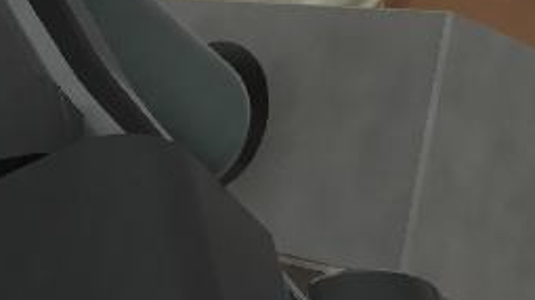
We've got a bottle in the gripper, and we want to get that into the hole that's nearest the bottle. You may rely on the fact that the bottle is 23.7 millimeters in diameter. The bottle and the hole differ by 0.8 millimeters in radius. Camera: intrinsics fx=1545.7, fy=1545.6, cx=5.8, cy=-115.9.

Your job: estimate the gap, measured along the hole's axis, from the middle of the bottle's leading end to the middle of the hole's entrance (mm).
13 mm

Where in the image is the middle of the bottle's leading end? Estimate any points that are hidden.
(183, 126)

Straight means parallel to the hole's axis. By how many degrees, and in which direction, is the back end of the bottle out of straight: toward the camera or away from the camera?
15°, toward the camera

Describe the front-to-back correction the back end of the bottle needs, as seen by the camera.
Leaning away from the camera

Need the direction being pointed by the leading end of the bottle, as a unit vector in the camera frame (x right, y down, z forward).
[0.52, 0.45, 0.73]

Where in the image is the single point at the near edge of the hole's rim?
(265, 133)

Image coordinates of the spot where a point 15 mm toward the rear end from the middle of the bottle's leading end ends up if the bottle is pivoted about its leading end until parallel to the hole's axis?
(114, 103)

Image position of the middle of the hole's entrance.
(209, 116)

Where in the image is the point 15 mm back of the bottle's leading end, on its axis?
(139, 92)

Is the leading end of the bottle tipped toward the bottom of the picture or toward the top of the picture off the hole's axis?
Down

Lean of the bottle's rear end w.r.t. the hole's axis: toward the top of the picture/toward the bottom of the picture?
Up

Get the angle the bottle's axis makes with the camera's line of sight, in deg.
33 degrees

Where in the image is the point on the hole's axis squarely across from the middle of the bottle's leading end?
(153, 97)

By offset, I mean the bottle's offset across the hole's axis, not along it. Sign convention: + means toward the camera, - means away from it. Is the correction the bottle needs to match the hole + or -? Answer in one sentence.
The correction is -.

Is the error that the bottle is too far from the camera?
No

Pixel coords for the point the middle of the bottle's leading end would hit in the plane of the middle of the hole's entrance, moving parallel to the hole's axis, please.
(241, 144)

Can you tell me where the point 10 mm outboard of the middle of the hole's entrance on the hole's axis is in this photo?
(167, 102)
